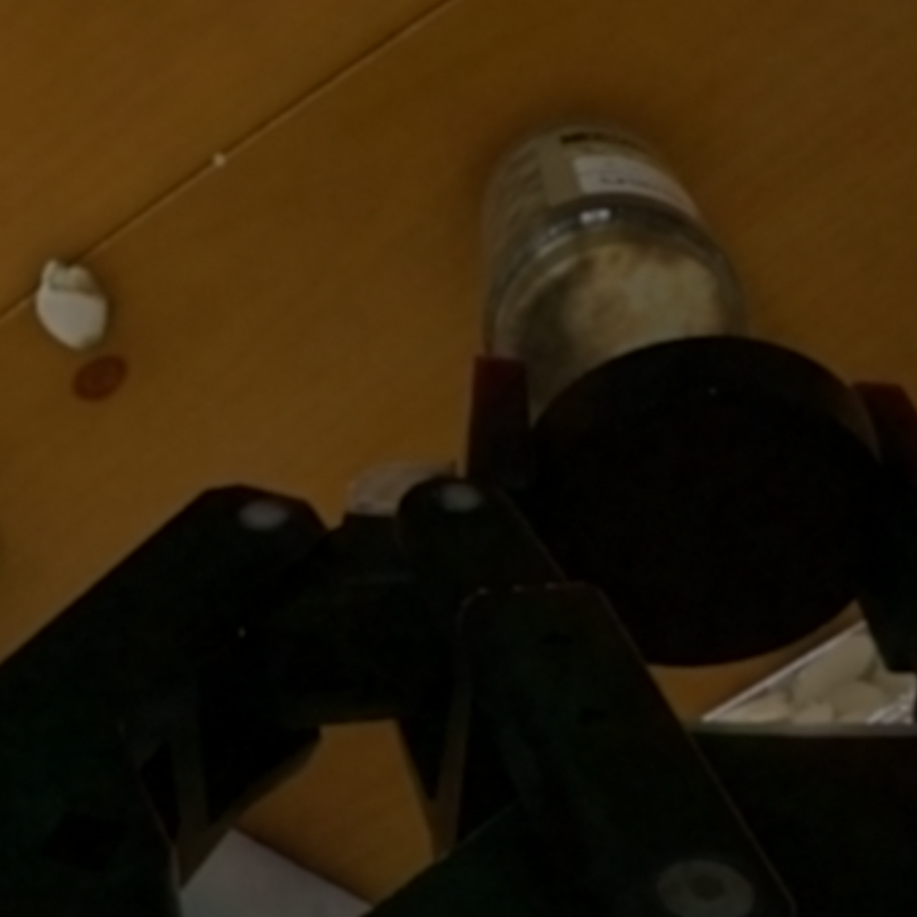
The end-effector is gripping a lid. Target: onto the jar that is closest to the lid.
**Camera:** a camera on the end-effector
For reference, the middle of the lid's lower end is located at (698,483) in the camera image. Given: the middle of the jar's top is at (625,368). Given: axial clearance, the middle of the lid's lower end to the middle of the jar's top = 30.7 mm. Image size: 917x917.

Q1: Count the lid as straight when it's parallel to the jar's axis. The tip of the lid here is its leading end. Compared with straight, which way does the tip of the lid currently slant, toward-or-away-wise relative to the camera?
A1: Toward the camera

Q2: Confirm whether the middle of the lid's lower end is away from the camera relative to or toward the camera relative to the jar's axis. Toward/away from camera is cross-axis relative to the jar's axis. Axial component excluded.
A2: away

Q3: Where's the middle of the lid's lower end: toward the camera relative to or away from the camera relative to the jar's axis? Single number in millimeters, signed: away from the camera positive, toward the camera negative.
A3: 4.4

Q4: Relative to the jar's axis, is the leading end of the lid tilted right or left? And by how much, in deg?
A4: right, 7°

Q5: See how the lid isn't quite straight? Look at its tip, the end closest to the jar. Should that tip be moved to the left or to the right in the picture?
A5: Left

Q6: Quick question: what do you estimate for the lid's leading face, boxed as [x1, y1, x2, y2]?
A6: [515, 332, 876, 609]

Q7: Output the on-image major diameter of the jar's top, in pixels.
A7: 257 px

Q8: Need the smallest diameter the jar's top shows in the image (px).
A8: 236 px

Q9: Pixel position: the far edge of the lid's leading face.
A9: (740,602)

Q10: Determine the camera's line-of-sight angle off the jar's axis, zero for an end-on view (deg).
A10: 22°

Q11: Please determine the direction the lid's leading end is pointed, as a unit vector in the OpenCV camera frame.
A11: [0.03, -0.54, 0.84]

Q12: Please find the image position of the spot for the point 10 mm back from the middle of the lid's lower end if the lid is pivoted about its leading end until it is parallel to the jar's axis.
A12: (712,522)

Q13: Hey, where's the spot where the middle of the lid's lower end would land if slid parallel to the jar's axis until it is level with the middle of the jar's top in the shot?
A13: (663,386)
